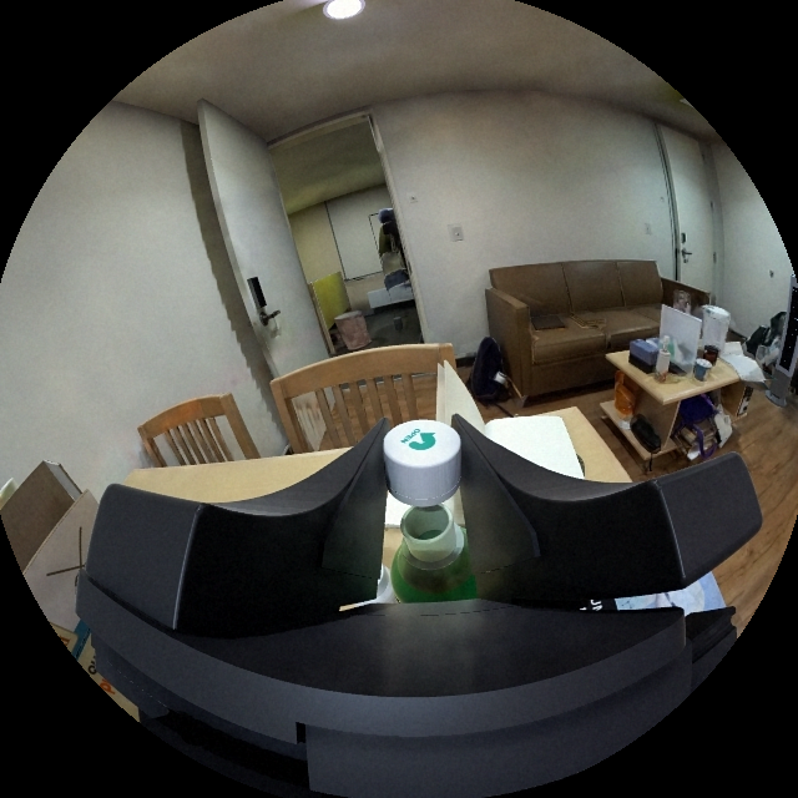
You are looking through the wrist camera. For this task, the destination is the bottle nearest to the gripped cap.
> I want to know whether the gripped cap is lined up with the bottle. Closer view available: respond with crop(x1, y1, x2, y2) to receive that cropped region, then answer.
crop(350, 380, 510, 540)
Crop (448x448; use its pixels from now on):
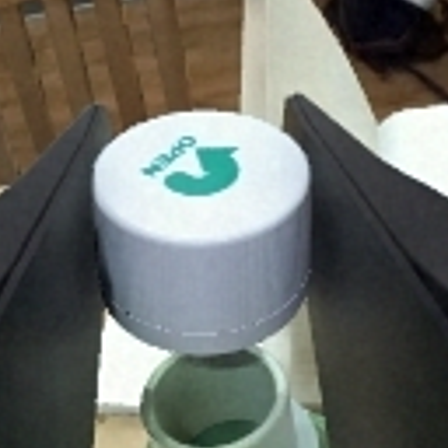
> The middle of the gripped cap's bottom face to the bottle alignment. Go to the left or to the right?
Left
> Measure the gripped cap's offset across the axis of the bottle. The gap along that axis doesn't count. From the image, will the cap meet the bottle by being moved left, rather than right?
Yes
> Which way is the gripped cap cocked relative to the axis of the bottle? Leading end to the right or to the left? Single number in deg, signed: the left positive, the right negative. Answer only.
9
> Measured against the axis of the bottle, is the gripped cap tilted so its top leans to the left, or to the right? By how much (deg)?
9 degrees right
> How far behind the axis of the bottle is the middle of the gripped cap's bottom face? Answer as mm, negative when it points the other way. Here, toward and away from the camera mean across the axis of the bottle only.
2.8
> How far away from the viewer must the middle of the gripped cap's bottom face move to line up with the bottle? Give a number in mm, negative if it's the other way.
-2.8
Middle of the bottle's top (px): (212, 394)
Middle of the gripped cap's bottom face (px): (204, 277)
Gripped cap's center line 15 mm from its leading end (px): (201, 199)
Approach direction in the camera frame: [0.23, 0.85, 0.48]
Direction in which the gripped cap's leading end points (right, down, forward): [0.07, 0.88, 0.48]
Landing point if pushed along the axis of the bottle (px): (229, 376)
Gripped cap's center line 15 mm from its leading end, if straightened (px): (184, 203)
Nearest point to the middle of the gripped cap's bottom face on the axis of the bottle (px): (184, 296)
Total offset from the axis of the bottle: 4.5 mm
